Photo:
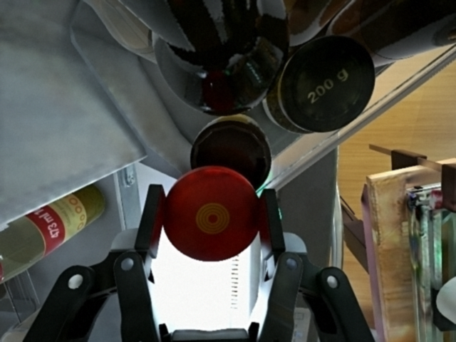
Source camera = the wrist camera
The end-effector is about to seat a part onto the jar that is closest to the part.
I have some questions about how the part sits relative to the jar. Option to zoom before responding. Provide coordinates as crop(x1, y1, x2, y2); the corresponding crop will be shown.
crop(120, 90, 320, 290)
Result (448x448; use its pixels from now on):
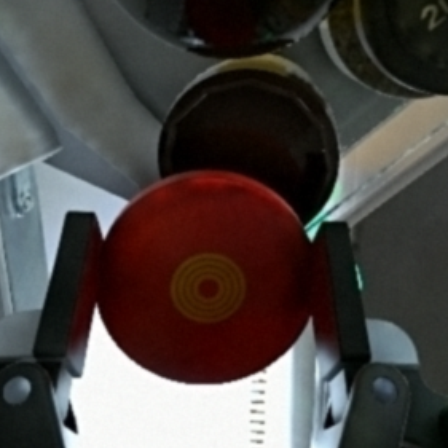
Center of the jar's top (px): [245, 167]
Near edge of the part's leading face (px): [240, 174]
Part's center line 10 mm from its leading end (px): [208, 287]
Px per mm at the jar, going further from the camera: 2.9
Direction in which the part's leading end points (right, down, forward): [-0.08, -0.21, 0.97]
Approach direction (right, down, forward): [0.09, -0.28, 0.96]
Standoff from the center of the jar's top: 23.5 mm
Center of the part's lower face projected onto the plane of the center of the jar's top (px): [218, 241]
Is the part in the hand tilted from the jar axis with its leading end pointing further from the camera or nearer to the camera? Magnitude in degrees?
Further, 7°
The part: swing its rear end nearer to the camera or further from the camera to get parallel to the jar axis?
Further
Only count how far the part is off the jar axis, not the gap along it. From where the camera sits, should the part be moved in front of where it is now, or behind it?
in front
